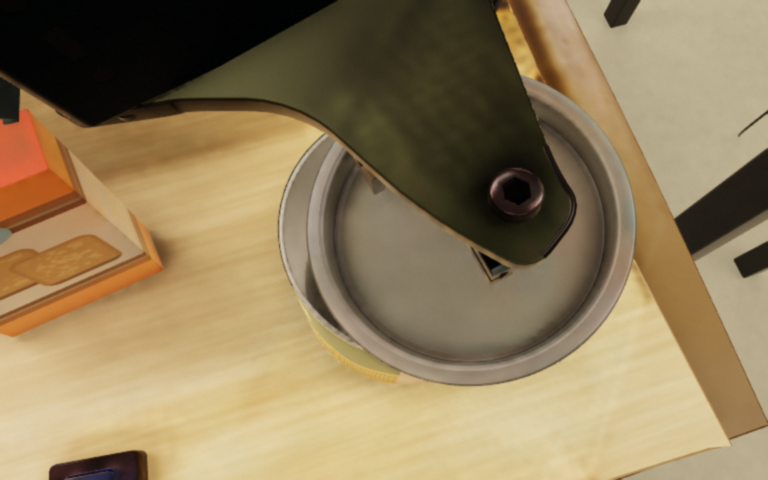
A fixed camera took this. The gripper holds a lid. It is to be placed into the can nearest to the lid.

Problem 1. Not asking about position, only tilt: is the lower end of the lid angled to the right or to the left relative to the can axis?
Right

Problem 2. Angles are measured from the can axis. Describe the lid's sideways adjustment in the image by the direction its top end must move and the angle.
Right, 8°

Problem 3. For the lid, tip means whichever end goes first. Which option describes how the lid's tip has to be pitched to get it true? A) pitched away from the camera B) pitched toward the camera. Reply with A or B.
B

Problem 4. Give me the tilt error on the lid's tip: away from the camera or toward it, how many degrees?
Away from the camera, 11°

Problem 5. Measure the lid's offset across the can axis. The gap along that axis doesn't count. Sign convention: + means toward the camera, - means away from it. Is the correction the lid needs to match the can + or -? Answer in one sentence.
The correction is -.

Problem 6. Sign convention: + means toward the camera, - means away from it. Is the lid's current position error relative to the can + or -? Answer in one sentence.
The error is +.
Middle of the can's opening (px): [415, 222]
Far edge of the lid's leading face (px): [499, 105]
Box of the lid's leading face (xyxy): [335, 102, 605, 363]
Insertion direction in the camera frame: [-0.02, 0.33, 0.94]
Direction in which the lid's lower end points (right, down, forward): [0.16, 0.20, 0.97]
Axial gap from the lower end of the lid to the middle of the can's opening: 0.9 cm
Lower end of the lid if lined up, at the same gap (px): [418, 207]
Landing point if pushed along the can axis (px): [459, 241]
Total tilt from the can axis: 13°
